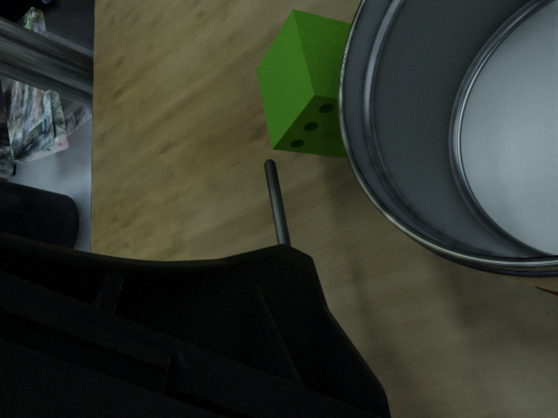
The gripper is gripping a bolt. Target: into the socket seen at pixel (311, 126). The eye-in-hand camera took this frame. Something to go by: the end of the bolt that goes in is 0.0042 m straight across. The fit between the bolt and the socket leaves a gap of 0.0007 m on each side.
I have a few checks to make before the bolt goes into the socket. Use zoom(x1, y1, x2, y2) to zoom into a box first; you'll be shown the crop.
zoom(170, 90, 350, 270)
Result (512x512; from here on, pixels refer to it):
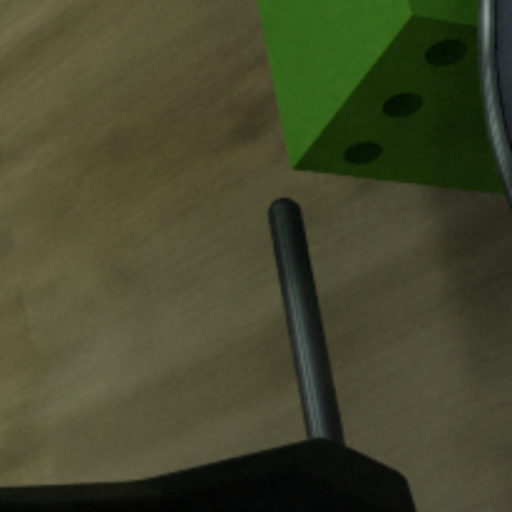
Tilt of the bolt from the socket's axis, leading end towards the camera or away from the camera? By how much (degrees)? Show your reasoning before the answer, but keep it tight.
If it were straight, the bolt would be seen about 59° from end-on
It's seen about 60° from end-on
Its back end leans 60 - 59 = 1° away from the camera, so its leading end points towards the camera
Answer: towards, 1°
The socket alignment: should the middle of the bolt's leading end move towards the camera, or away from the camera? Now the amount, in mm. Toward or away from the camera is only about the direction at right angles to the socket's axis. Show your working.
Leading end at [282, 204], socket at [402, 105]
Gap along the axis ≈ 15.5 mm
Pushed straight in, it lands at [262, 103]
Its miss has a component of 31.8 px towards the camera
Scale that way ≈ 4.28 px/mm
Offset = 31.8 / 4.28 = 7.4 mm
Answer: away, 7.4 mm
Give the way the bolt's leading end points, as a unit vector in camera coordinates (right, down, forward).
[-0.16, -0.89, 0.43]
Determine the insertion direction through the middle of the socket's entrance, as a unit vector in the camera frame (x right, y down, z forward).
[-0.17, -0.88, 0.44]
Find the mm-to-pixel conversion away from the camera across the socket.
4.2
